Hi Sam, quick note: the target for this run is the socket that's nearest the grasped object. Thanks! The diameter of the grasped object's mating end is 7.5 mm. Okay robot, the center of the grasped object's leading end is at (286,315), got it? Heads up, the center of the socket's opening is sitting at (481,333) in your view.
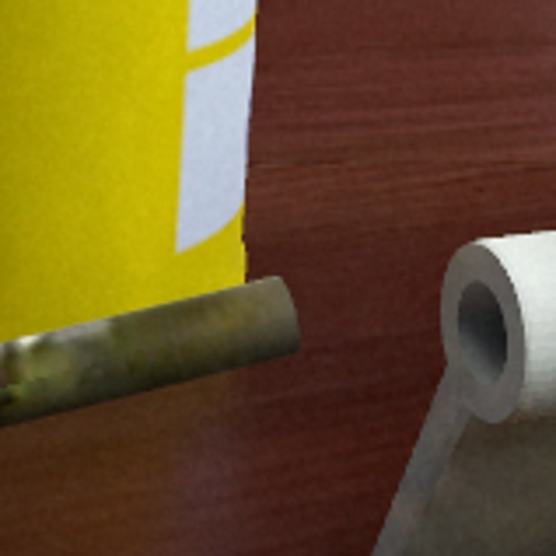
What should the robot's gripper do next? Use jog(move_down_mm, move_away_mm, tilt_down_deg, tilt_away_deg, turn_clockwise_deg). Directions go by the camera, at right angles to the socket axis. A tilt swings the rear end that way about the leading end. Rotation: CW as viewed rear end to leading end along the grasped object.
jog(4.1, -7.5, -6, -7, 0)
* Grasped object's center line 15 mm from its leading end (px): (128,355)
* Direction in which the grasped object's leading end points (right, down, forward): [0.92, -0.25, 0.29]
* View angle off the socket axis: 63 degrees
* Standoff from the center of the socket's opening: 15.8 mm
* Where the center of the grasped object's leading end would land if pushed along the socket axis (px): (440,294)
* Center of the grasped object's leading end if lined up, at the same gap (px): (323,355)
